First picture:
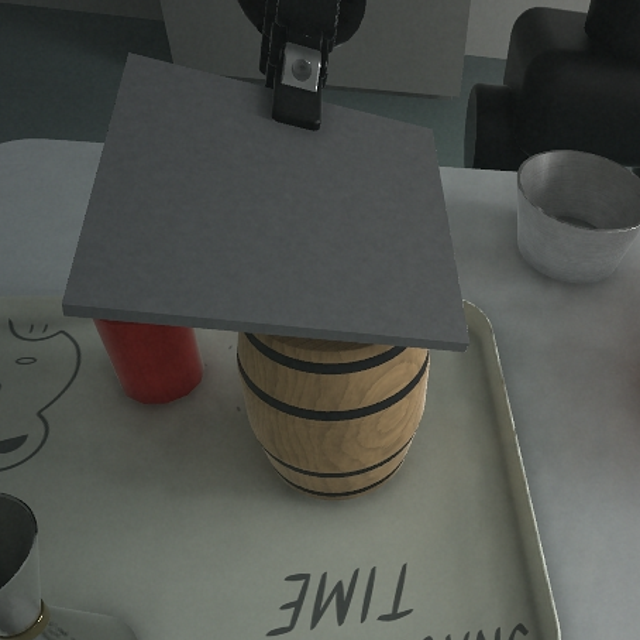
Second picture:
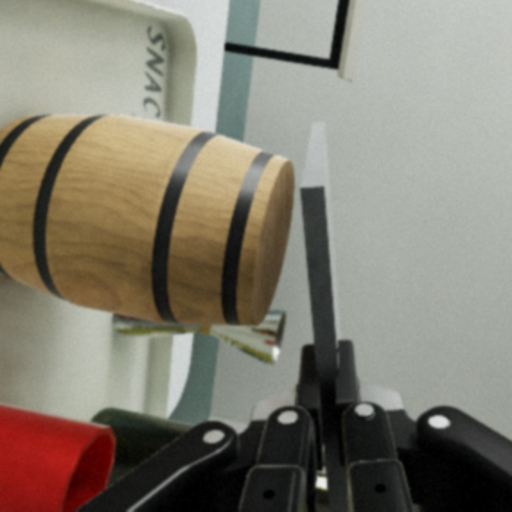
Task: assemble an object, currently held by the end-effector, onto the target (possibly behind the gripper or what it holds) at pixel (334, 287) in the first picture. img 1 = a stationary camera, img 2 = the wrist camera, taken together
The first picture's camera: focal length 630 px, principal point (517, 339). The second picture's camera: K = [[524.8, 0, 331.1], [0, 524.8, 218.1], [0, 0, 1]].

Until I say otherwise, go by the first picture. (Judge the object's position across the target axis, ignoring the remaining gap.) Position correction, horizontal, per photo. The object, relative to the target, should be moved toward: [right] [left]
Right
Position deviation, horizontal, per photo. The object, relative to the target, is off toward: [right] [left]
Left
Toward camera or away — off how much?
23 mm away from the camera.
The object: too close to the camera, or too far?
Too far
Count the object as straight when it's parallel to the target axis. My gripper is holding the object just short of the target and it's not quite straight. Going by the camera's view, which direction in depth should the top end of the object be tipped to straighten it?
Away from the camera
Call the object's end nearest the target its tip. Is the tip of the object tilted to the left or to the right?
The tip is tilted to the left.
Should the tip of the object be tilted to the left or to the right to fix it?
The tip should be tilted to the right.
